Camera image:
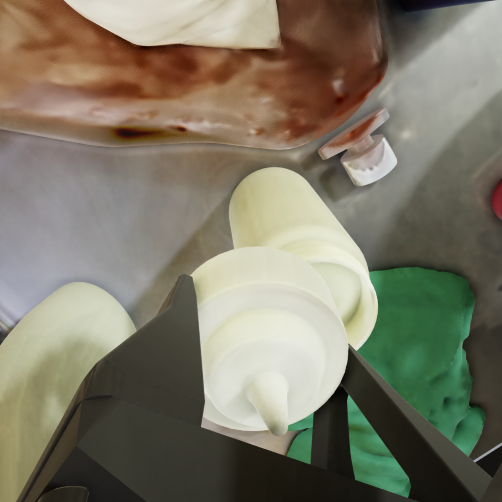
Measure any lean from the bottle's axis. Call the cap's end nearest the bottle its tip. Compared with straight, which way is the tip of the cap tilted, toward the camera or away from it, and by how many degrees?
Toward the camera, 3°
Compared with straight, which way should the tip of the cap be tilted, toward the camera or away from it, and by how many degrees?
Away from the camera, 3°
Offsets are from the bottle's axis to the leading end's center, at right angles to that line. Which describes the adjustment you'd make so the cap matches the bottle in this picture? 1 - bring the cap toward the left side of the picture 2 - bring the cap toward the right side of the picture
2
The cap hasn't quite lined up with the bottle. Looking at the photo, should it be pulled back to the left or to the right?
It should be pulled back to the right.
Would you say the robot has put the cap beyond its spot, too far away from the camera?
No
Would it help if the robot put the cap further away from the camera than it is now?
Yes
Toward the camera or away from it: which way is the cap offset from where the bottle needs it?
Toward
